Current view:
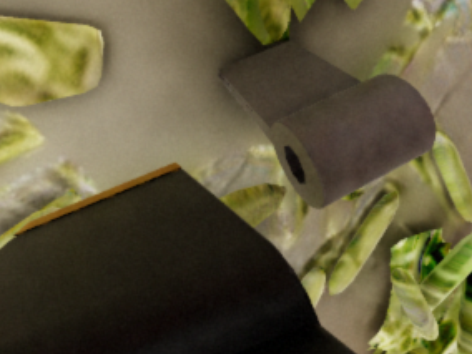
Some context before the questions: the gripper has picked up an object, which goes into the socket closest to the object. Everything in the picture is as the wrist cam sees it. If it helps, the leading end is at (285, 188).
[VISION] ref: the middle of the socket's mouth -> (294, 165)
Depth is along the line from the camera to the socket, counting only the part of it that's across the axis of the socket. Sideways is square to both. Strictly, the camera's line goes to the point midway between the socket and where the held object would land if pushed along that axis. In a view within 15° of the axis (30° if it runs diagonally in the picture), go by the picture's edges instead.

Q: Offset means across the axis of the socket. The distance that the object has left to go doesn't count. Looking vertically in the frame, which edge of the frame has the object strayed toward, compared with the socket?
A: The bottom edge
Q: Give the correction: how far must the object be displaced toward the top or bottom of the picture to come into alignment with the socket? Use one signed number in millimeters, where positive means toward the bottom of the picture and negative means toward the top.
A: -5 mm
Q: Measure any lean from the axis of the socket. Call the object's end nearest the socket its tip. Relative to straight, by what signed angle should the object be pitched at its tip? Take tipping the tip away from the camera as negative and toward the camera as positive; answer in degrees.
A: -5°
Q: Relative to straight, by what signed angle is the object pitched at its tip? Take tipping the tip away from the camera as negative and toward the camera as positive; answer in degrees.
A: +5°
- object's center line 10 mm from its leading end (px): (257, 202)
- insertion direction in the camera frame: [0.90, -0.39, 0.20]
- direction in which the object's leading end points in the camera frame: [0.91, -0.40, 0.12]
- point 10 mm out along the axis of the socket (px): (267, 178)
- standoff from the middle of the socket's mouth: 6 mm
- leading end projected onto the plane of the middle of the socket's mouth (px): (302, 180)
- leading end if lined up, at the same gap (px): (278, 173)
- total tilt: 5°
